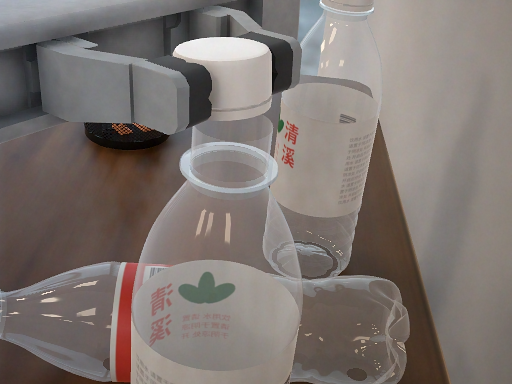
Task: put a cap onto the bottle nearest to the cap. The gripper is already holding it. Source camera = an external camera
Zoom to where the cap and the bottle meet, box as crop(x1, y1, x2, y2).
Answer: crop(70, 20, 280, 230)
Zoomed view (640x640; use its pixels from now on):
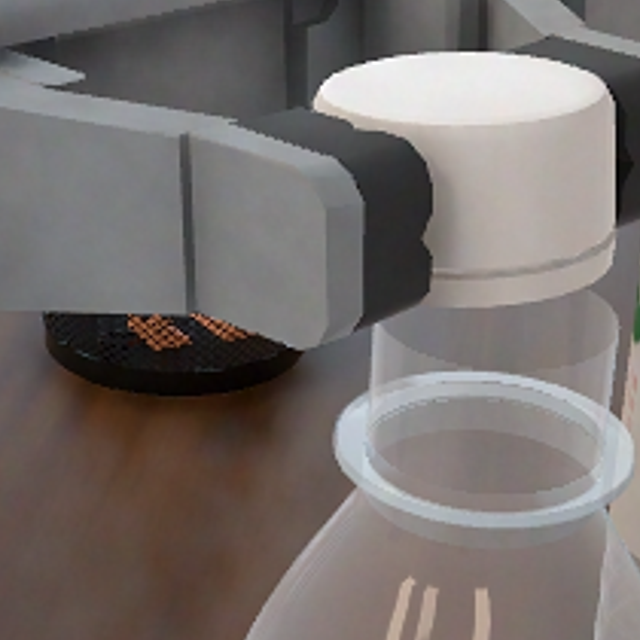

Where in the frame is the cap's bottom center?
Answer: (465, 257)

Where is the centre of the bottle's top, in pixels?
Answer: (485, 434)

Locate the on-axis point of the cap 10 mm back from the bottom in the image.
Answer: (464, 164)

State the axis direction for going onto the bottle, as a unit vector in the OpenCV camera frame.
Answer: [-0.10, 0.86, 0.51]

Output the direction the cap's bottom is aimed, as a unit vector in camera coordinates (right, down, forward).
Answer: [-0.01, 0.90, 0.43]

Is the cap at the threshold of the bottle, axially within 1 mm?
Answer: No

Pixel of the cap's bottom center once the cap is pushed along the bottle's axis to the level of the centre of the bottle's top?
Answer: (452, 429)

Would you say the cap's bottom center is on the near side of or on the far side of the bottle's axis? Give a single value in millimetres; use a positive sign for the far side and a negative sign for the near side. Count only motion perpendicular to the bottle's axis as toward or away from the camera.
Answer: +0.6

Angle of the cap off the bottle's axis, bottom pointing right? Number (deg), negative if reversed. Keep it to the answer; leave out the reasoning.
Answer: +5.2

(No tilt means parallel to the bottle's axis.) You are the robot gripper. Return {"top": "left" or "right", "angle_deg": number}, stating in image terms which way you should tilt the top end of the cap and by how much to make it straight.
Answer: {"top": "right", "angle_deg": 5.2}

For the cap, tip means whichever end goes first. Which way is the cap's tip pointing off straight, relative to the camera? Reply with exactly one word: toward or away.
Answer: toward

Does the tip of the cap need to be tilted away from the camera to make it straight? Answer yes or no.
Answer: yes

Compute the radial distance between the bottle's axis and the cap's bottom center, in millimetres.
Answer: 3.8 mm
